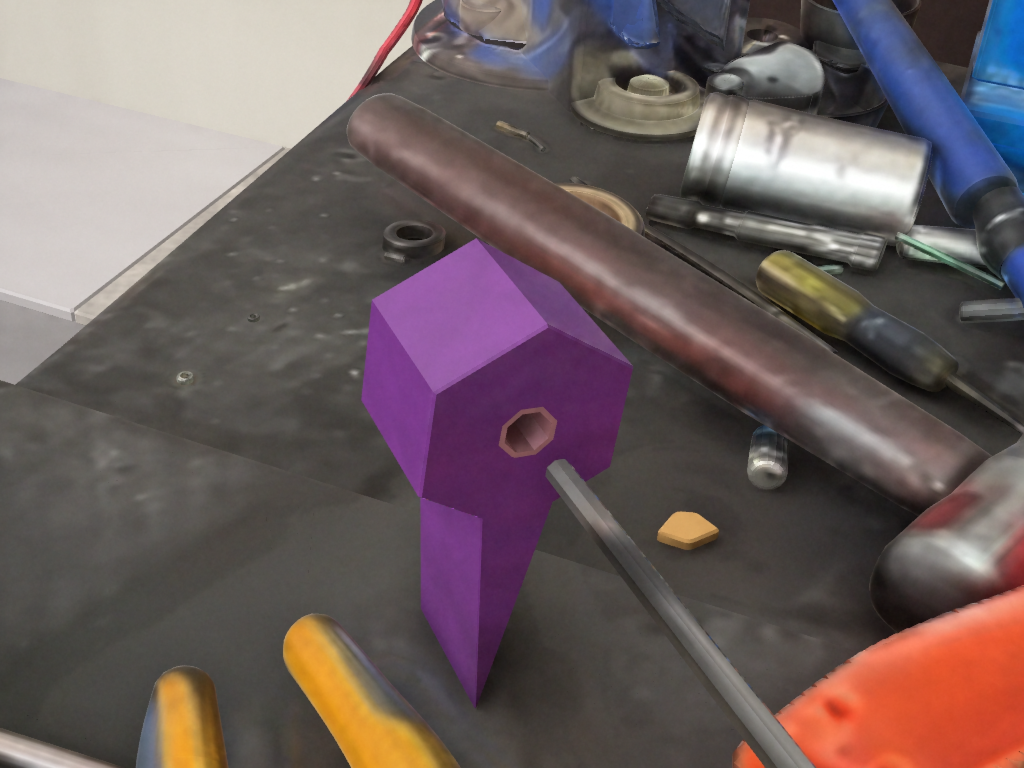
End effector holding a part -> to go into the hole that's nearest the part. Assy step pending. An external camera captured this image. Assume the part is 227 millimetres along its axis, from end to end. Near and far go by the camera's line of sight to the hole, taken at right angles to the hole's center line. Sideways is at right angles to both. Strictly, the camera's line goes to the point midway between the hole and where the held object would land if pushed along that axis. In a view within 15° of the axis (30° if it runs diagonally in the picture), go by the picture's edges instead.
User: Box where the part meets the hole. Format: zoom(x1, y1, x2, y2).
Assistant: zoom(430, 400, 630, 600)
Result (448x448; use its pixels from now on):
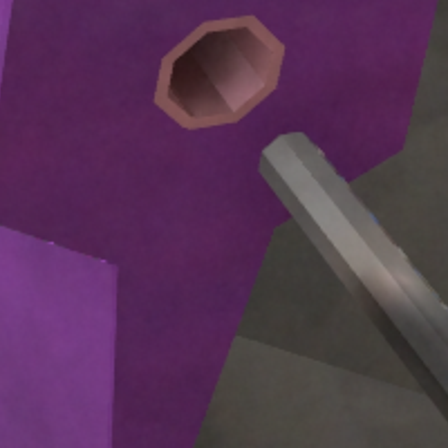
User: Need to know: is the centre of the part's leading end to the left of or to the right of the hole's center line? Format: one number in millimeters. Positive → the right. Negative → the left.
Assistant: 0.4
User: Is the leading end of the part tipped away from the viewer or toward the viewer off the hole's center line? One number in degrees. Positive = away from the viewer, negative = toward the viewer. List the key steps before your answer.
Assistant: If it were straight, the part would be seen about 47° from end-on
It's seen about 47° from end-on
Its tail end leans 47 - 47 = 0°
Final answer: 0
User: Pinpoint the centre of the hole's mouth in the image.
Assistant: x=220, y=73
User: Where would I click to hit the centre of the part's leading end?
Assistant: x=284, y=154
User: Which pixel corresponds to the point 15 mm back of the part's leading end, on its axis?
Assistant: x=372, y=265
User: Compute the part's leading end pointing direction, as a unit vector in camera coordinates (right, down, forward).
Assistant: [-0.43, -0.53, 0.73]
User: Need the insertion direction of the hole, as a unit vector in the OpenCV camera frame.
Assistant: [-0.41, -0.55, 0.73]
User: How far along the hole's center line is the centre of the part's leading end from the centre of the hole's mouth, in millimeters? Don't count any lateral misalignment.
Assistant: 9.5 mm
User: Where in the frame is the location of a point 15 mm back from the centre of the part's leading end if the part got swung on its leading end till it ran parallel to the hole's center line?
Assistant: x=368, y=269
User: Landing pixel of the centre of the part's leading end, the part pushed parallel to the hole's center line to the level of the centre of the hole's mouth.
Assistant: x=234, y=85
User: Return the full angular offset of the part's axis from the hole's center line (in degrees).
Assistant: 2°
